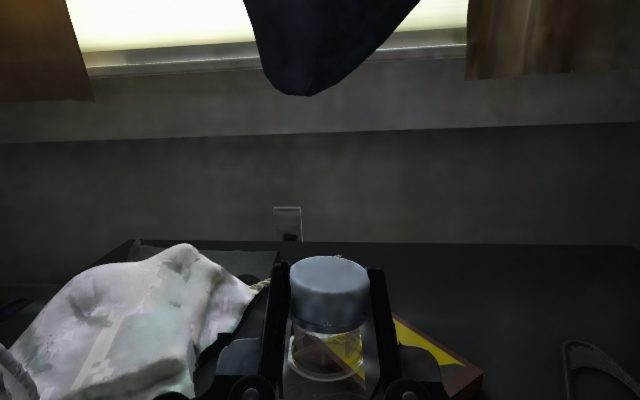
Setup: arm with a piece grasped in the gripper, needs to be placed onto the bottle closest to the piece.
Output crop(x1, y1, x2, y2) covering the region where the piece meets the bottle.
crop(270, 240, 400, 370)
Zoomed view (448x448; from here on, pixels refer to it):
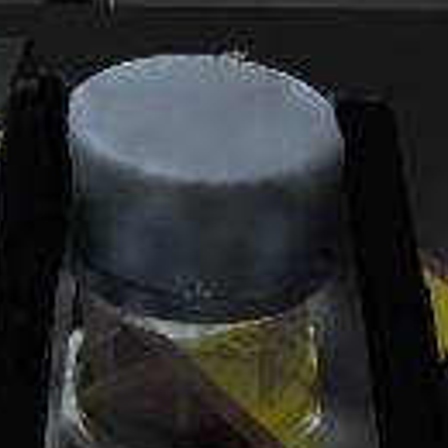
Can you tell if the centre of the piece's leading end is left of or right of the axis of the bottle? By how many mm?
right, 0.4 mm
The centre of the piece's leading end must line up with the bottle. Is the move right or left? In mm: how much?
left, 0.4 mm
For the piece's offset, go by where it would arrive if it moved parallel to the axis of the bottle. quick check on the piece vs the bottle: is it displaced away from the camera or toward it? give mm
away from the camera, 1.5 mm
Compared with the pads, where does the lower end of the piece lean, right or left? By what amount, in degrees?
left, 0.2 degrees
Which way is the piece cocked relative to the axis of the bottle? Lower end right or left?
left
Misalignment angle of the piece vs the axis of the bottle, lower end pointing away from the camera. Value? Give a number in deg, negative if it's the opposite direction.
-1.2
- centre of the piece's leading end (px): (195, 237)
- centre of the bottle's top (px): (192, 264)
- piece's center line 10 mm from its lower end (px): (201, 149)
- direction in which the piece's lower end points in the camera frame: [-0.06, 0.96, 0.28]
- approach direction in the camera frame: [0.04, 0.95, 0.30]
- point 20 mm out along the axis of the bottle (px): (184, 85)
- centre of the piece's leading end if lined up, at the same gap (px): (191, 246)
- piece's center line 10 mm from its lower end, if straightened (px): (191, 150)
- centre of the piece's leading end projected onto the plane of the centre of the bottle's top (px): (195, 255)
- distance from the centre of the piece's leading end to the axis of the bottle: 1.5 mm
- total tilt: 5.9 degrees
